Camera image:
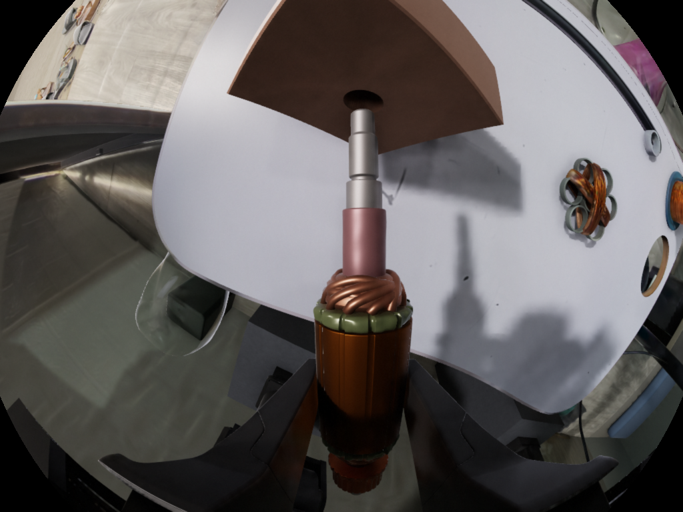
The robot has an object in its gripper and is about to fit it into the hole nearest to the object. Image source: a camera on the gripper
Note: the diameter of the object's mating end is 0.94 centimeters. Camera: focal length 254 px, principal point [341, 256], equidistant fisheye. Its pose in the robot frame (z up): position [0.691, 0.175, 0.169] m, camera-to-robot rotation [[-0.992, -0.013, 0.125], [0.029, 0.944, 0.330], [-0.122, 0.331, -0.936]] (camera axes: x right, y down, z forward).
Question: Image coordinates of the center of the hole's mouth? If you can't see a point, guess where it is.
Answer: [363, 102]
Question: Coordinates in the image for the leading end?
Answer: [362, 112]
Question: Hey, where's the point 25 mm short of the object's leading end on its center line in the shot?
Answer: [363, 184]
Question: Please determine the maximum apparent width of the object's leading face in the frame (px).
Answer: 24
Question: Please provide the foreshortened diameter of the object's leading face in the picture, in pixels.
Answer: 10
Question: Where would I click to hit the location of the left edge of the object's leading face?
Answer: [350, 112]
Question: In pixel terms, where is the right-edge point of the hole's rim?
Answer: [383, 105]
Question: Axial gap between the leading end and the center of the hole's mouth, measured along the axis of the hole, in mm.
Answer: 8.1 mm
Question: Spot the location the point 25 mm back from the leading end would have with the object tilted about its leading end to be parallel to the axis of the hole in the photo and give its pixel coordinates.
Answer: [351, 180]
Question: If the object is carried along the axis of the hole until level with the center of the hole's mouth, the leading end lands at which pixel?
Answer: [365, 94]
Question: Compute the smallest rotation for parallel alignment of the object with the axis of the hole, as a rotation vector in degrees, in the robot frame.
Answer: [8, 2, -8]
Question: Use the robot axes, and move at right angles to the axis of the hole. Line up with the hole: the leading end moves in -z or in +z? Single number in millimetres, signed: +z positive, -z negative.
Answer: -4.3
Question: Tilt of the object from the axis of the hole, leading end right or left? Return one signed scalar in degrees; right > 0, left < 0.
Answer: -9
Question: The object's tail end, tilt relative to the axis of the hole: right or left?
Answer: Right
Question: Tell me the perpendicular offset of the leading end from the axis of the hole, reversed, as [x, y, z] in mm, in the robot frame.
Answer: [0.9, 1.6, -4.3]
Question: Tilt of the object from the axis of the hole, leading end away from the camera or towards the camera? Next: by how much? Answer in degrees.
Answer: 7° towards
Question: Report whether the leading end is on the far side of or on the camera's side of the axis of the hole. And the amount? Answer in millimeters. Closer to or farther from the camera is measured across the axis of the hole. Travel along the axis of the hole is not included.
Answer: 4.7 mm to the camera's side
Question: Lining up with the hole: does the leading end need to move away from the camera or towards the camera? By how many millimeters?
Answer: 4.7 mm away
